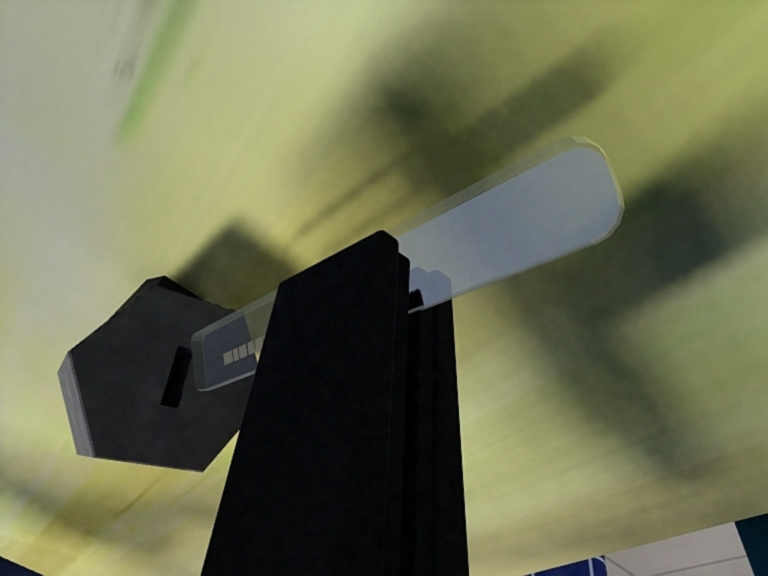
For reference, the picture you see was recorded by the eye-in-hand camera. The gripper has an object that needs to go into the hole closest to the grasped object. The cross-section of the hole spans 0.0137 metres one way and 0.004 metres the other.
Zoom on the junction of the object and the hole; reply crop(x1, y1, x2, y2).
crop(120, 300, 270, 450)
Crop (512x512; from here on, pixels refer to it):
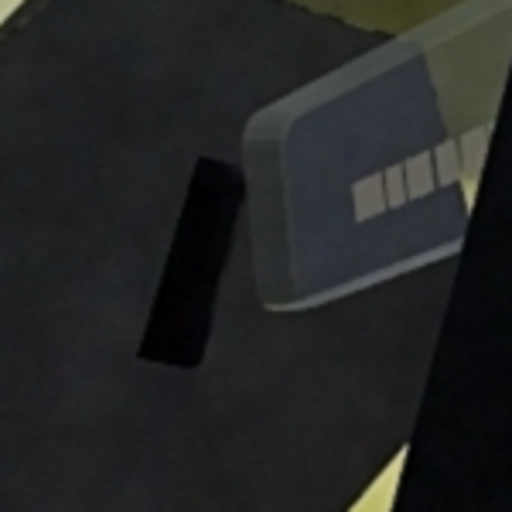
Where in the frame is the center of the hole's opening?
[198, 261]
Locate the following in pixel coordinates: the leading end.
[269, 216]
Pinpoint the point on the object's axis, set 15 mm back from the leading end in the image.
[399, 157]
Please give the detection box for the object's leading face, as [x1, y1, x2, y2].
[239, 122, 299, 315]
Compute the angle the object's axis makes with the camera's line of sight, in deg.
31
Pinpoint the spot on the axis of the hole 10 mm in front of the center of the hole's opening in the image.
[239, 243]
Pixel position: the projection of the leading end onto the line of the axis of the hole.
[233, 246]
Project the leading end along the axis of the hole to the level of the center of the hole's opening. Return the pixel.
[234, 232]
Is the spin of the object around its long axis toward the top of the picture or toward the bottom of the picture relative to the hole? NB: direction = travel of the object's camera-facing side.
Down
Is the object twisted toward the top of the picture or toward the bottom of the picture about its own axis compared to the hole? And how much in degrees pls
19 deg down
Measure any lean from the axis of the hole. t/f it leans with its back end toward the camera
false
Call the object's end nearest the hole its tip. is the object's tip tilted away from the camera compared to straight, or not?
no
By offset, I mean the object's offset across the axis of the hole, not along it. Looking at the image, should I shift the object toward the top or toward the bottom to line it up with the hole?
Shift it toward the bottom of the image.
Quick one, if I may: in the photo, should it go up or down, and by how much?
Down, 0.8 mm
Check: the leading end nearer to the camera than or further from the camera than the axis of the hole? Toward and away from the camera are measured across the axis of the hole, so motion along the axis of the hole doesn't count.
Further
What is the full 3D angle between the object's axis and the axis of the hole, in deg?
14
